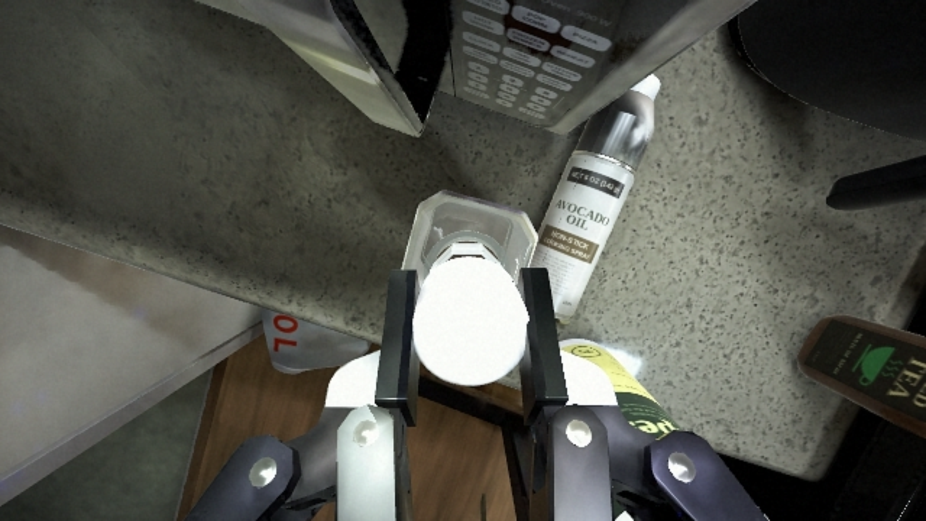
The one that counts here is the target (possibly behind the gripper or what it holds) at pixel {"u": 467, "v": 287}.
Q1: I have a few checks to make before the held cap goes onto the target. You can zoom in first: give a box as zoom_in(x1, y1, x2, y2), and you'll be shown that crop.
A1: zoom_in(380, 200, 540, 360)
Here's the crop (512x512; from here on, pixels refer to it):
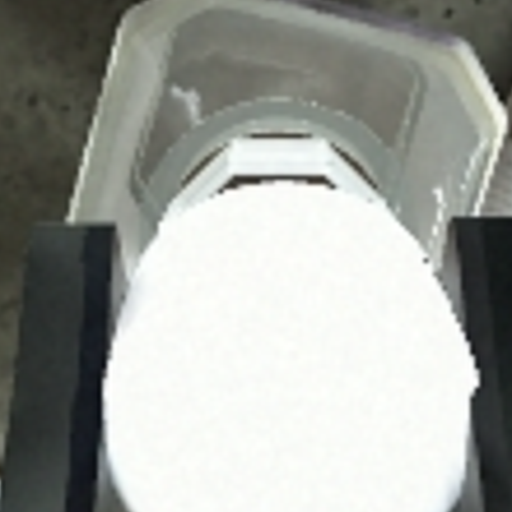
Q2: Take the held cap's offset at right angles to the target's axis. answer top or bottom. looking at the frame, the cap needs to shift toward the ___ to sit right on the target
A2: top
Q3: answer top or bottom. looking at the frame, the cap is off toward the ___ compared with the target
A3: bottom
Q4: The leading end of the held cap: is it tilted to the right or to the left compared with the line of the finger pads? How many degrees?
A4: 1° left
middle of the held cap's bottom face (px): (283, 341)
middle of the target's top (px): (278, 279)
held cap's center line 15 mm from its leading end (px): (287, 401)
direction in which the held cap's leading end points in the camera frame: [-0.01, -0.22, 0.98]
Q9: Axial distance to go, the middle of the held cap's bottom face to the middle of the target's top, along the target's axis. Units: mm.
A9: Unclear when looking along the axis: about 5 to 19 mm. A look from the side would help.
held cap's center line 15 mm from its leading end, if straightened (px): (284, 390)
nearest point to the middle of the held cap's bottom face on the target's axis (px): (279, 300)
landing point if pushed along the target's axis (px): (282, 318)
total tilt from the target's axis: 4°
